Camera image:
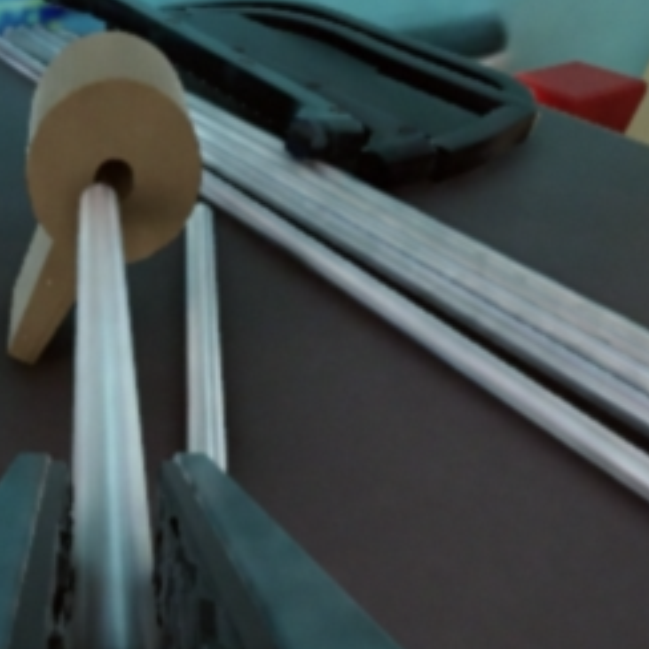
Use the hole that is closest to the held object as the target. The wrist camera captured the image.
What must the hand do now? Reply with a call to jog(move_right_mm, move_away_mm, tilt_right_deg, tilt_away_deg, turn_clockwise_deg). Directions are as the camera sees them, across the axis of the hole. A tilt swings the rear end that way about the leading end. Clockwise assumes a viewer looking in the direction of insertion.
jog(5.1, -4.7, 0, 7, 0)
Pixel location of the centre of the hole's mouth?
[114, 180]
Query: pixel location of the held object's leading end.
[98, 203]
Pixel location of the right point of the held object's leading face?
[118, 201]
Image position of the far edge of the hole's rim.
[115, 202]
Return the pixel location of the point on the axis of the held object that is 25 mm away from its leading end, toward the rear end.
[99, 233]
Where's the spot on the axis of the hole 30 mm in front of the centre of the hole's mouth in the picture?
[119, 228]
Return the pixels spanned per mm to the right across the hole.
3.4
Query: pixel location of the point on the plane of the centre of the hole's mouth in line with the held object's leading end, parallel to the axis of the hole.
[98, 198]
